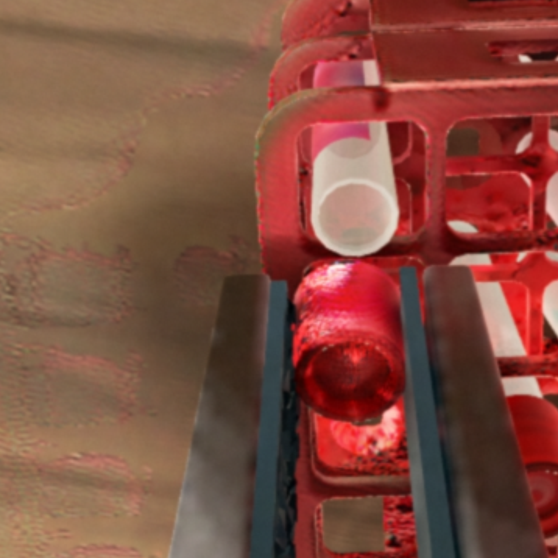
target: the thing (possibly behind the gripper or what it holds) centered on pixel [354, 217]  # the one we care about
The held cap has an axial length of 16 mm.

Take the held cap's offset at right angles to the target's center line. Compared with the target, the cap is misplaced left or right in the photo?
Left
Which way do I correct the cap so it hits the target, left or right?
right
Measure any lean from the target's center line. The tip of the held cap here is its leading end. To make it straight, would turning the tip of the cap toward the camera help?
No
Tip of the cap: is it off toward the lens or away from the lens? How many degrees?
Toward the lens, 5°
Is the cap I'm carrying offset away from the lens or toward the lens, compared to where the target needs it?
It's offset away from the lens.
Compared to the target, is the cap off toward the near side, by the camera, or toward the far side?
Toward the far side, 12 mm.
